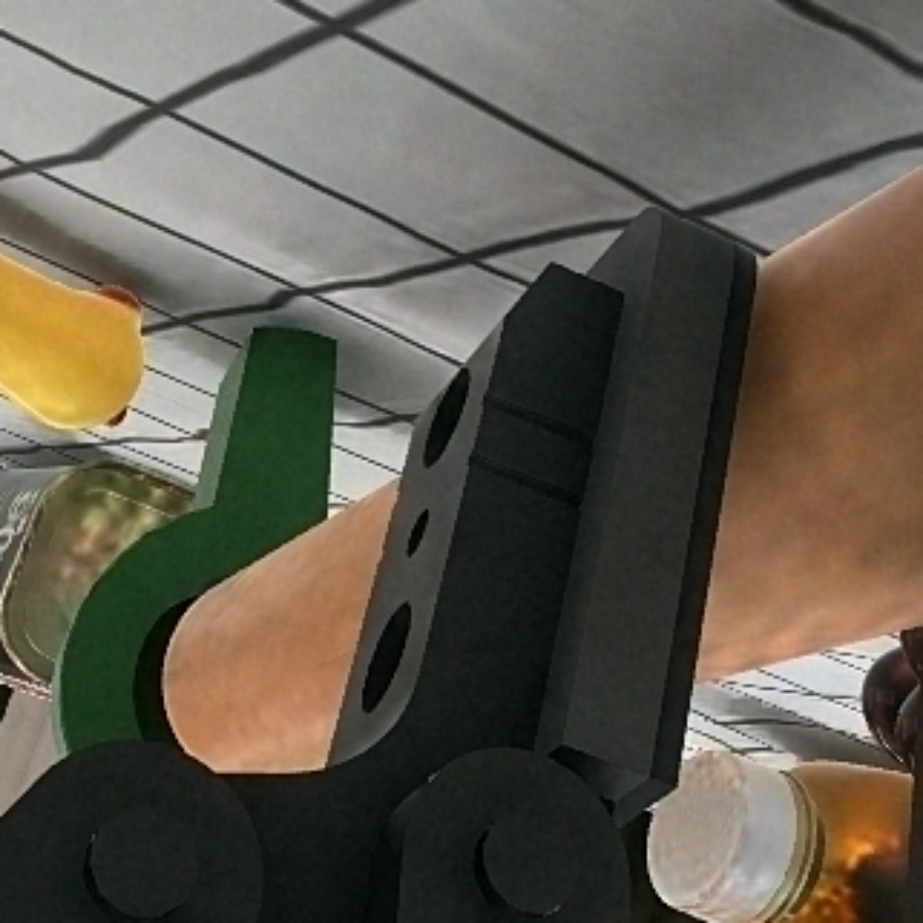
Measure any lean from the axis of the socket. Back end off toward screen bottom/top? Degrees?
Toward screen top, 4°
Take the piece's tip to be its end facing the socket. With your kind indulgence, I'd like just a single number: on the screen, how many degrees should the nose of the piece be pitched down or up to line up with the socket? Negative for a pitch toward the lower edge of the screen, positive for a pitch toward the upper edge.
+4°
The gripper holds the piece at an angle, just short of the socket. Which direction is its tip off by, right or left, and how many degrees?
Left, 8 degrees
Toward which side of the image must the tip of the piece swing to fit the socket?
Right
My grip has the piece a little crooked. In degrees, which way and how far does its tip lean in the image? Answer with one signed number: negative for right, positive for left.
8°
